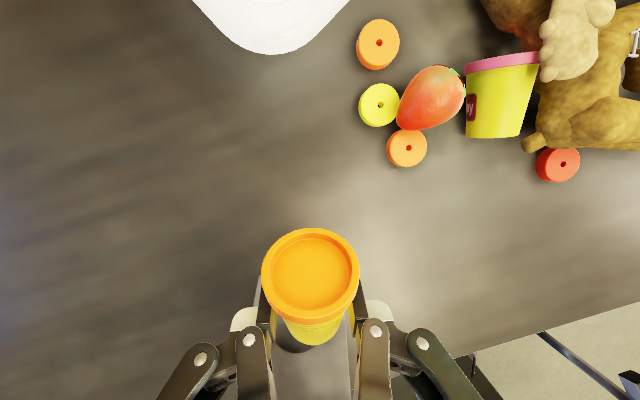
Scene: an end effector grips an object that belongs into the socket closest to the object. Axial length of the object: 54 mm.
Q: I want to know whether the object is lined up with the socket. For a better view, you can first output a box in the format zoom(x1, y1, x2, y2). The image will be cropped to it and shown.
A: zoom(240, 210, 430, 400)
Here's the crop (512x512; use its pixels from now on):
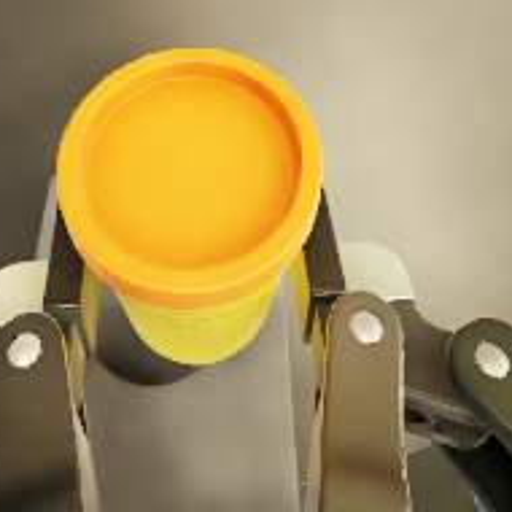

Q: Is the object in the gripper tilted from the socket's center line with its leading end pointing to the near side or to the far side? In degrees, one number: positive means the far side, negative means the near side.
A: -4.9

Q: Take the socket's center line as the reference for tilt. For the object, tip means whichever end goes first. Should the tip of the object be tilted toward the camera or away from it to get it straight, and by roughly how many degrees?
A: Away from the camera, 4.9°

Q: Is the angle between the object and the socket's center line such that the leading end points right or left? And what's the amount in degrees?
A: right, 0.1 degrees

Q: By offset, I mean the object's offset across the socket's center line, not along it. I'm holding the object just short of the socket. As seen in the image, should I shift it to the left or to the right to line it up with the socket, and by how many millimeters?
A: To the left, 11 mm

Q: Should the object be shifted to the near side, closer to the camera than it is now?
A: No

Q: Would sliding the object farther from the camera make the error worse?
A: No
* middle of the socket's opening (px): (156, 290)
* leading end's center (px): (198, 276)
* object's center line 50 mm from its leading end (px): (190, 161)
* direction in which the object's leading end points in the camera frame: [0.01, 0.76, 0.65]
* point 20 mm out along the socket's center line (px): (151, 262)
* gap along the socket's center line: 19 mm
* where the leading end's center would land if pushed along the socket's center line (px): (199, 301)
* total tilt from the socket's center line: 4.9 degrees
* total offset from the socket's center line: 12 mm
